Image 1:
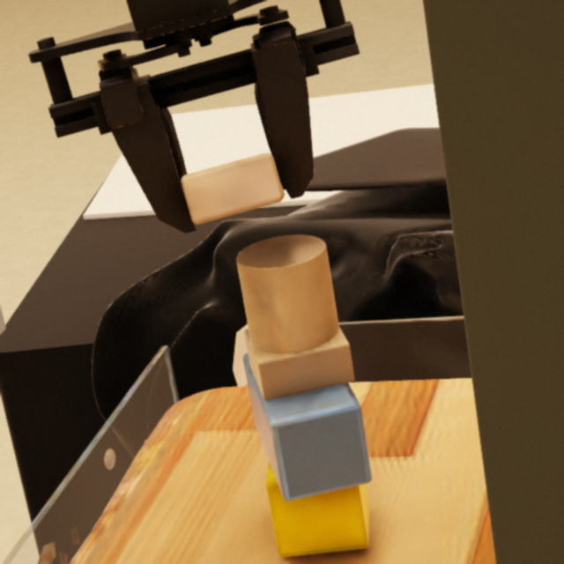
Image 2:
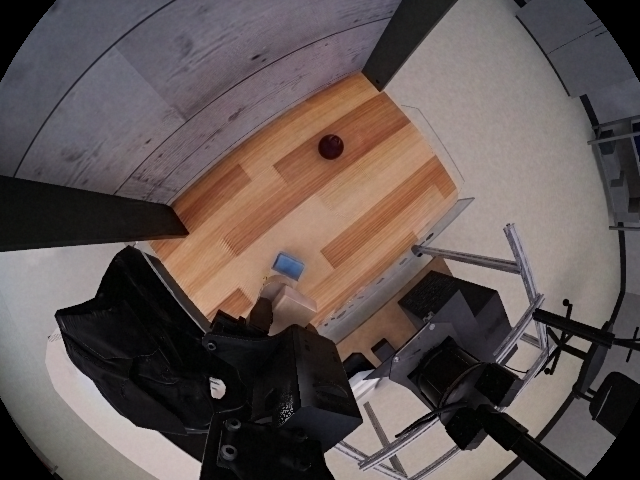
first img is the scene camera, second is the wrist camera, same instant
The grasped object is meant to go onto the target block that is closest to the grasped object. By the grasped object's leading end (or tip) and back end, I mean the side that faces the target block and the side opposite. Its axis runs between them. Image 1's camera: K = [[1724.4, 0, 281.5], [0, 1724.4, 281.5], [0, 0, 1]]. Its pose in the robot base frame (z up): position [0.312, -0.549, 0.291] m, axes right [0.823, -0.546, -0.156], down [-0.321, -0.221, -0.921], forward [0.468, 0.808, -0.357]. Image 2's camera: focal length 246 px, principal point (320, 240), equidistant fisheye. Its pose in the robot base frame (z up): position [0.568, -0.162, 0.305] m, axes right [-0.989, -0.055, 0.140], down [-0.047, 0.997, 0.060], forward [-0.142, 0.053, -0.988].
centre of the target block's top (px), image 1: (281, 250)
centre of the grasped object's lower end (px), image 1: (242, 211)
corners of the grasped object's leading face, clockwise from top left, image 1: (193, 225), (204, 220), (285, 198), (284, 200)
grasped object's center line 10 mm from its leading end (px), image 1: (233, 181)
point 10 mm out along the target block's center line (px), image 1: (276, 221)
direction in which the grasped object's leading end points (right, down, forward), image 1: [0.27, 0.96, 0.06]
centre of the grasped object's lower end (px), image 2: (281, 318)
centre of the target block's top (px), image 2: (277, 298)
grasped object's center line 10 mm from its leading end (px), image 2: (280, 326)
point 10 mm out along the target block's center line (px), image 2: (276, 301)
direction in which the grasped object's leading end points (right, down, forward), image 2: [-0.05, -0.36, 0.93]
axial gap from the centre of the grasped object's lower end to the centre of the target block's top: 12.1 mm
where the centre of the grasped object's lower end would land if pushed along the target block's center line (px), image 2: (281, 313)
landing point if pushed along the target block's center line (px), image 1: (248, 246)

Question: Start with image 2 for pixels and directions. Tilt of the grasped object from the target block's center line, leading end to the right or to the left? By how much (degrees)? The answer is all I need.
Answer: right, 3°

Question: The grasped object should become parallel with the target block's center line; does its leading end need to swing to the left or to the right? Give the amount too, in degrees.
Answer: left, 3°

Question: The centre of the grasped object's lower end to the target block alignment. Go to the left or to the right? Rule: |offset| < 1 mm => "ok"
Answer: left

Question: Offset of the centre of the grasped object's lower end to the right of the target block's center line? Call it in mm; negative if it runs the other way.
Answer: 4.6

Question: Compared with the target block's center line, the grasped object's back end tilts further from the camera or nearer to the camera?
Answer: further

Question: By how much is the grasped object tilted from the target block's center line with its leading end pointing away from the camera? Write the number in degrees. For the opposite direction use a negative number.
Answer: -18

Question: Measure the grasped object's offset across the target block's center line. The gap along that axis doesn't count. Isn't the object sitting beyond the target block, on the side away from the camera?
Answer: Yes

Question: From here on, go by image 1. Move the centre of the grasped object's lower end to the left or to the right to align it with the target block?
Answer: right
